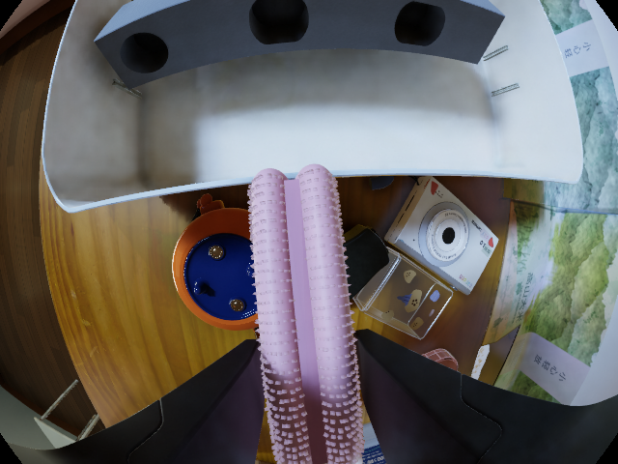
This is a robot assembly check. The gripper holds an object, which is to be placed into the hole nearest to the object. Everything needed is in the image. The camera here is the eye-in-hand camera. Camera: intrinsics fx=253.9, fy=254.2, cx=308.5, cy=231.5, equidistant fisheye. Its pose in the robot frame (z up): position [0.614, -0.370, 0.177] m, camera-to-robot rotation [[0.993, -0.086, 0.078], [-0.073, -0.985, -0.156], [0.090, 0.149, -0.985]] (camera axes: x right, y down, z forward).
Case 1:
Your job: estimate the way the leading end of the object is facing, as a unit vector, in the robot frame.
[0.00, 0.92, -0.39]
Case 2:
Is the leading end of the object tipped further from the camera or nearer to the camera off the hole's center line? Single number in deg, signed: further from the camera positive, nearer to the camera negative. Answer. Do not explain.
-1
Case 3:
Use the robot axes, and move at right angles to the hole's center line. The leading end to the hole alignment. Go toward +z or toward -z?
+z
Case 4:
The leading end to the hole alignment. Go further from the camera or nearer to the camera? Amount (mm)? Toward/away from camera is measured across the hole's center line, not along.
3.6 mm nearer
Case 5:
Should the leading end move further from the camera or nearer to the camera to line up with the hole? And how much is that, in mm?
3.6 mm nearer
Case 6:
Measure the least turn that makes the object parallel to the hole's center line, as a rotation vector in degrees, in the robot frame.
[-1, 0, 0]
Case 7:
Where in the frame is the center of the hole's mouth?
[279, 20]
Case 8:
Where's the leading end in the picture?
[291, 175]
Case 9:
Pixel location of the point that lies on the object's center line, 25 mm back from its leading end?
[299, 258]
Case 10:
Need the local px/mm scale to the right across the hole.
2.0
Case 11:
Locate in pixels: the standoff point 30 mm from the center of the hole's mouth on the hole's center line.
[281, 50]
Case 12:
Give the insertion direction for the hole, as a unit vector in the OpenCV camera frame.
[-0.10, -0.96, 0.26]
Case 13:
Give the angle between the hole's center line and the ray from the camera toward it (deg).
27
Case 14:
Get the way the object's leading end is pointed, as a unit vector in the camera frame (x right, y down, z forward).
[-0.10, -0.96, 0.24]
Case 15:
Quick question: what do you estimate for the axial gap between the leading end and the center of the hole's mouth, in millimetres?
89.7
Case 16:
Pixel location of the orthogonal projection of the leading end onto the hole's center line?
[290, 169]
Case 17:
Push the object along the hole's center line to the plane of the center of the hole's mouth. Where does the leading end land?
[280, 26]
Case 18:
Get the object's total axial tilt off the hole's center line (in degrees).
1
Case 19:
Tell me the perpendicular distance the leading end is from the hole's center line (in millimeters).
3.6
